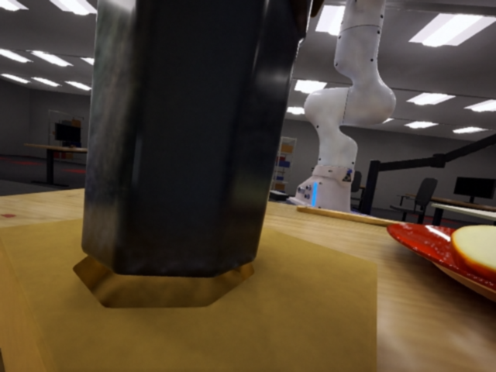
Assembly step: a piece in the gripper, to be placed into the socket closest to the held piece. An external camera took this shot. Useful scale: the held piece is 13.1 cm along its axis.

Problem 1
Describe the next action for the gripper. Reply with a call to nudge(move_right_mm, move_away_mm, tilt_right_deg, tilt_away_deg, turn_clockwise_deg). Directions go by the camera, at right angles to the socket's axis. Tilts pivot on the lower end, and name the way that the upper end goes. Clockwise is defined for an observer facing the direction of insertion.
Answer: nudge(-0.7, 4.0, -2, -8, 0)
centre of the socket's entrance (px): (177, 254)
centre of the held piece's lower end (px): (180, 247)
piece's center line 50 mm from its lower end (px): (199, 111)
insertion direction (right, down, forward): [-0.14, 0.99, 0.09]
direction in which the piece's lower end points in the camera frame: [-0.13, 0.99, -0.05]
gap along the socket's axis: 4.3 mm
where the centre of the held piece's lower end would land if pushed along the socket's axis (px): (178, 259)
